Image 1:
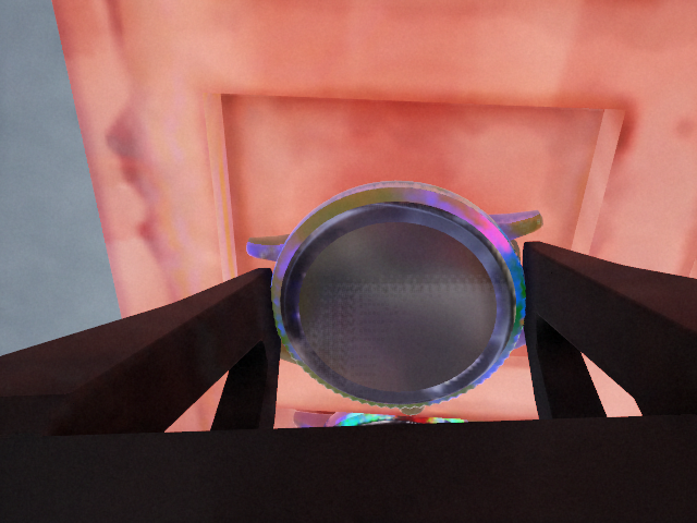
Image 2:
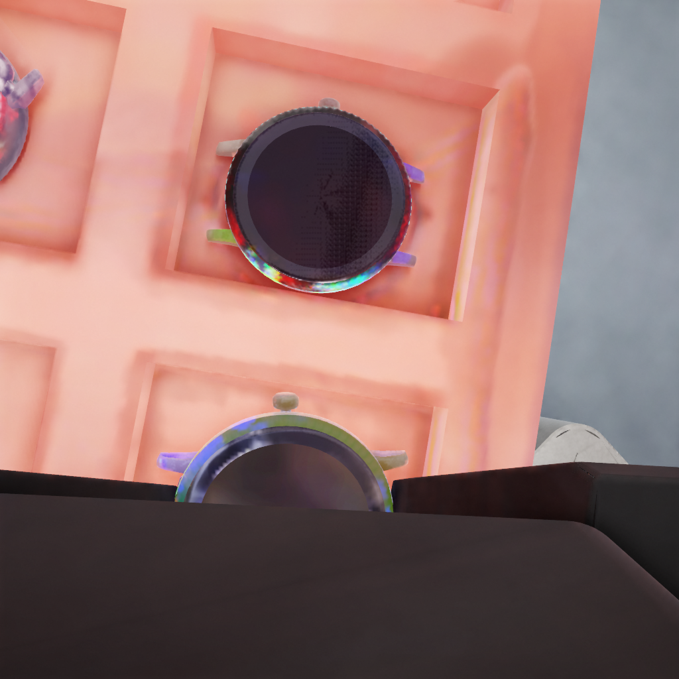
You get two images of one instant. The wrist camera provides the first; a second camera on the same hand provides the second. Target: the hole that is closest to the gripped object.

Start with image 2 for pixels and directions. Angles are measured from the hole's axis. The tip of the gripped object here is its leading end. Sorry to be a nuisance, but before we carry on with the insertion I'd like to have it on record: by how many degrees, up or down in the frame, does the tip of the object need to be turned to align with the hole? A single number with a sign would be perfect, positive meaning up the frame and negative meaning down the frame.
-10.9°

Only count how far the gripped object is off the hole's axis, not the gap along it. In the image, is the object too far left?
No

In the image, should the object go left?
Yes

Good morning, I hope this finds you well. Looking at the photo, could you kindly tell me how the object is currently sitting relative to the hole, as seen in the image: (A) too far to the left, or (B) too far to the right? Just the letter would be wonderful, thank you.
B

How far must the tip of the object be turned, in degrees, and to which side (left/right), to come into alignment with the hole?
1.7 degrees, left

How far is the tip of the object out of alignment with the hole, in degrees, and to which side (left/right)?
1.7 degrees, right

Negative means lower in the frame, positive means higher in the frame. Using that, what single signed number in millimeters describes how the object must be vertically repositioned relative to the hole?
-3 mm

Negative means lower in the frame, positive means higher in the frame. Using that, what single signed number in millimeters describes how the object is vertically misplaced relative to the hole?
+3 mm

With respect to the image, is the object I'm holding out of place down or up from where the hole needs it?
up
